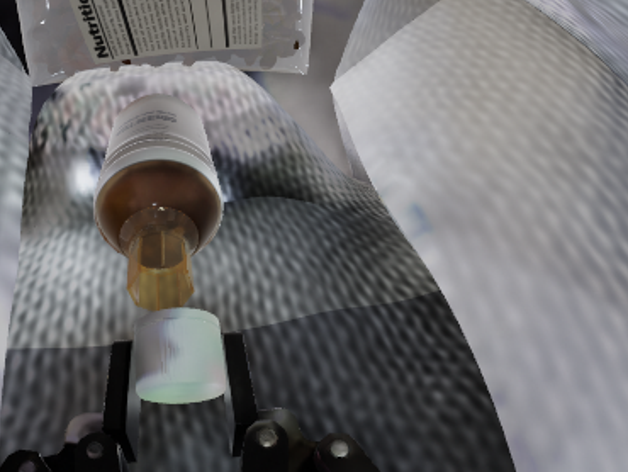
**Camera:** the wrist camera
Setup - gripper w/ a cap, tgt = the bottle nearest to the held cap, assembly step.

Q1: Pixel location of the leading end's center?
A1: [176, 326]
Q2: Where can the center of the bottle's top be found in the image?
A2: [160, 290]
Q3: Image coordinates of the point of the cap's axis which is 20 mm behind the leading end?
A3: [178, 381]
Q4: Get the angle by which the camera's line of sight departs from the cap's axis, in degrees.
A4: 67 degrees
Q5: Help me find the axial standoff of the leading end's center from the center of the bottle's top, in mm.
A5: 17 mm
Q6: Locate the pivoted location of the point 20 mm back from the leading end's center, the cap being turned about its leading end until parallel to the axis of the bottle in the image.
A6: [178, 373]
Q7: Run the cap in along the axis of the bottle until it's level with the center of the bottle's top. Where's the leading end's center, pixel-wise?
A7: [174, 292]
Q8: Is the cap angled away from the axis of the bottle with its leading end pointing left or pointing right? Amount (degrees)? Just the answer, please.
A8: 0 degrees
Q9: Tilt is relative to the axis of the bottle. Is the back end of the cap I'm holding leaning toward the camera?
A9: No.
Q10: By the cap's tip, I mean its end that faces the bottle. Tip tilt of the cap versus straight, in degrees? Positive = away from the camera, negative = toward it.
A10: -18°
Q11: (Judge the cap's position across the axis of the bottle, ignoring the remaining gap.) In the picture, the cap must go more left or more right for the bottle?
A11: More left
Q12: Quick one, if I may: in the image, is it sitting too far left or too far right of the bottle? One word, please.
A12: right
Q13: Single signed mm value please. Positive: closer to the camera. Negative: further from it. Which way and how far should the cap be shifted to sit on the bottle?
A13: 2
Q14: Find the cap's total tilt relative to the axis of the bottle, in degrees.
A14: 18 degrees
